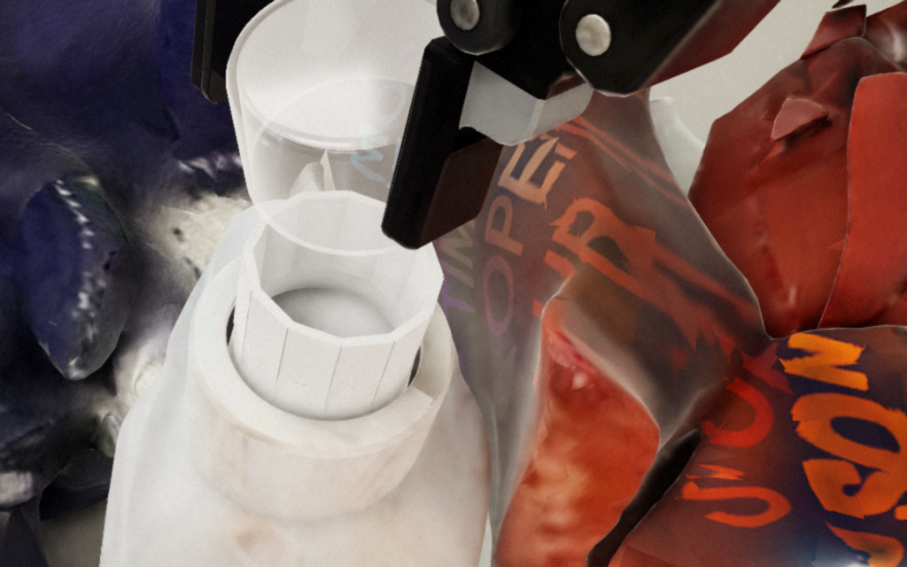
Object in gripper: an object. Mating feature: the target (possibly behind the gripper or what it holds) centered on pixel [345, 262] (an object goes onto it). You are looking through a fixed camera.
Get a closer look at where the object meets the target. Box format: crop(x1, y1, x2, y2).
crop(100, 0, 640, 540)
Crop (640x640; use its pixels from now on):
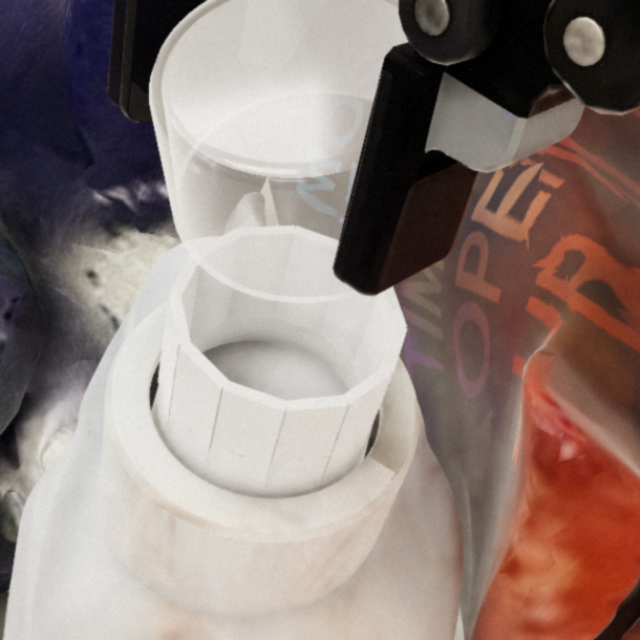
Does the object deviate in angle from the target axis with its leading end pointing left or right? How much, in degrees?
14° right
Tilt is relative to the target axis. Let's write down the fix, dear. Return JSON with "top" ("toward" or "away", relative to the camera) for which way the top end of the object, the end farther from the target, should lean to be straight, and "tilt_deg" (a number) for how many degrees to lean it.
{"top": "away", "tilt_deg": 7}
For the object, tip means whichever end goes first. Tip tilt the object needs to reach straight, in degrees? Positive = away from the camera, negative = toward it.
-7°
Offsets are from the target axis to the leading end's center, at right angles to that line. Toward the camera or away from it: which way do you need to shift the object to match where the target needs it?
Toward
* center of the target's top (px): (290, 311)
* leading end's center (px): (313, 189)
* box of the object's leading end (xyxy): [172, 90, 453, 303]
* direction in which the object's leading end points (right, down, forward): [-0.01, 0.55, 0.83]
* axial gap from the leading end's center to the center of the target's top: 1.6 cm
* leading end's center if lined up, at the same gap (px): (308, 245)
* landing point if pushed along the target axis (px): (296, 256)
